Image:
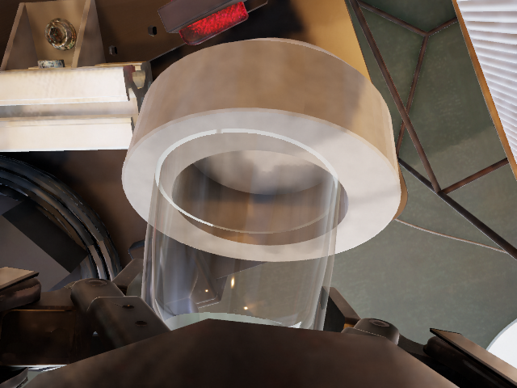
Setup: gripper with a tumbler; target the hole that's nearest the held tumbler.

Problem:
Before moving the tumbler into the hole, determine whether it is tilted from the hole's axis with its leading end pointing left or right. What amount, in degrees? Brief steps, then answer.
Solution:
Leading end at [247, 190]
50 mm back along its center line: [233, 307]
If it were straight, that would be at [235, 307]
The difference has a component of 1.4 px left
At about 2.81 px/mm, that's 1.4 / 2.81 = 0.5 mm
Its tail end leans asin(0.5 / 50) = 1° that way, so its leading end points right
So: right, 1°
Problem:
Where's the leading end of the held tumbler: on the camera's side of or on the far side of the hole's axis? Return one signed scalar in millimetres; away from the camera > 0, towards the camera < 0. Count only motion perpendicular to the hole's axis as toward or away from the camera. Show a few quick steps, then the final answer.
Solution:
Leading end at [247, 190], hole at [259, 205]
Gap along the axis ≈ 3.7 mm
Pushed straight in, it lands at [247, 183]
Its miss has a component of 21.5 px towards the camera
Scale that way ≈ 1.23 px/mm
Offset = 21.5 / 1.23 = 17.5 mm
So: -17.5
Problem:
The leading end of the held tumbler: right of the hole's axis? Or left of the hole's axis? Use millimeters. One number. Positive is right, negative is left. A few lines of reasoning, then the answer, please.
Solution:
Leading end at [247, 190], hole at [259, 205]
Gap along the axis ≈ 3.7 mm
Pushed straight in, it lands at [247, 183]
Its miss has a component of 13.4 px left
Scale that way ≈ 2.26 px/mm
Offset = 13.4 / 2.26 = 5.9 mm
So: -5.9
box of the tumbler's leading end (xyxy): [154, 128, 339, 233]
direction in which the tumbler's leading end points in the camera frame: [0.08, -0.84, 0.54]
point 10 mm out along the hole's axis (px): [257, 225]
